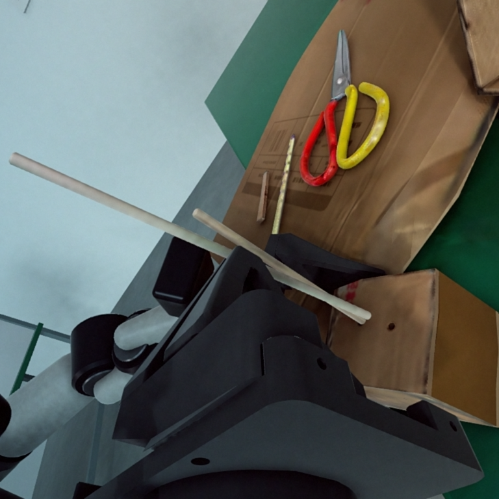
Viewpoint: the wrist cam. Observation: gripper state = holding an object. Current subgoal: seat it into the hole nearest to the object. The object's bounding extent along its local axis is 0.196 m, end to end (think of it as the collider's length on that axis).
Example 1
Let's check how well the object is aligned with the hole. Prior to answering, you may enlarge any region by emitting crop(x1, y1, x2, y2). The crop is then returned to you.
crop(300, 260, 400, 360)
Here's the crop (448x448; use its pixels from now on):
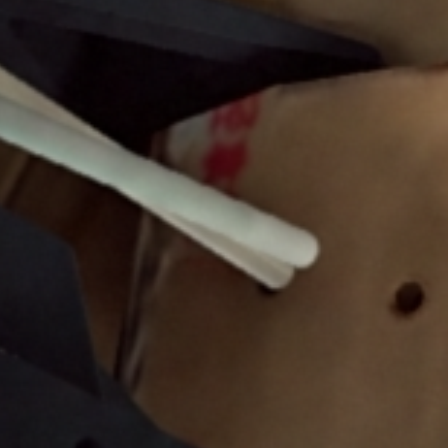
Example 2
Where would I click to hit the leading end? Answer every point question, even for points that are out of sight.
(306, 251)
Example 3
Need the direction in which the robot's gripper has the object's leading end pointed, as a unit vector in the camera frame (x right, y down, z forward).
[0.77, 0.36, 0.52]
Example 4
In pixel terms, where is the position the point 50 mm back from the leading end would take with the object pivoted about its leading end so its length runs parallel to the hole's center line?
(45, 111)
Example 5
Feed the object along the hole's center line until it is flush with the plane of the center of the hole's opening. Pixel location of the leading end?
(357, 278)
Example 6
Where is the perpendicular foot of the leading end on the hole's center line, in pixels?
(357, 269)
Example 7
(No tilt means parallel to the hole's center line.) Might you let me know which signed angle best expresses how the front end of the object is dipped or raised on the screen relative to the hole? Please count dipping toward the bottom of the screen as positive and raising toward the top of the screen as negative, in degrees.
-3°
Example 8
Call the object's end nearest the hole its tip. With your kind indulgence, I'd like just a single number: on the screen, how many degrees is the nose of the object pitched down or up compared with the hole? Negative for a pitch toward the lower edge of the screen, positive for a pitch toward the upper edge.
+3°
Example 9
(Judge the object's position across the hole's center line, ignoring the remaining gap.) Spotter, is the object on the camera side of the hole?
No
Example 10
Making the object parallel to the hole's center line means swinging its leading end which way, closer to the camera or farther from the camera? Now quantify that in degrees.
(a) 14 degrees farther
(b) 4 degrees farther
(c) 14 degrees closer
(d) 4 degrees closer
d
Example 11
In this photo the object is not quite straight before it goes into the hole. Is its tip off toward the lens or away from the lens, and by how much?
Away from the lens, 4°
